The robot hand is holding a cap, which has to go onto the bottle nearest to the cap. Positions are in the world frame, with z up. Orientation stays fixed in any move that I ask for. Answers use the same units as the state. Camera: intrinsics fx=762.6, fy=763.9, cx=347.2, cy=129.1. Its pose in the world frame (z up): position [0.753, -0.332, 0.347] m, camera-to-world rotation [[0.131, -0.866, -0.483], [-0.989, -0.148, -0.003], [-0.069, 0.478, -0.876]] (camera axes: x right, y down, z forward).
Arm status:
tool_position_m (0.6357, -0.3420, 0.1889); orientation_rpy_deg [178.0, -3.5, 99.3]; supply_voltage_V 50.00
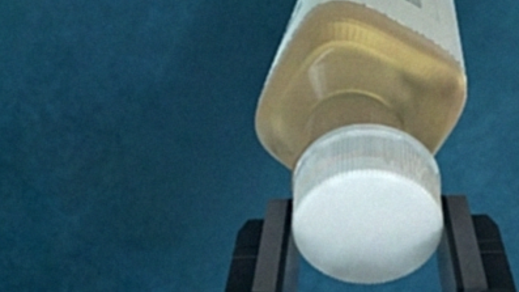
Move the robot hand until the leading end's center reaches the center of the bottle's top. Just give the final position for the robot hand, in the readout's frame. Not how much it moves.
(0.6307, -0.3377, 0.1813)
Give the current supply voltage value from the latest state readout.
50.00 V
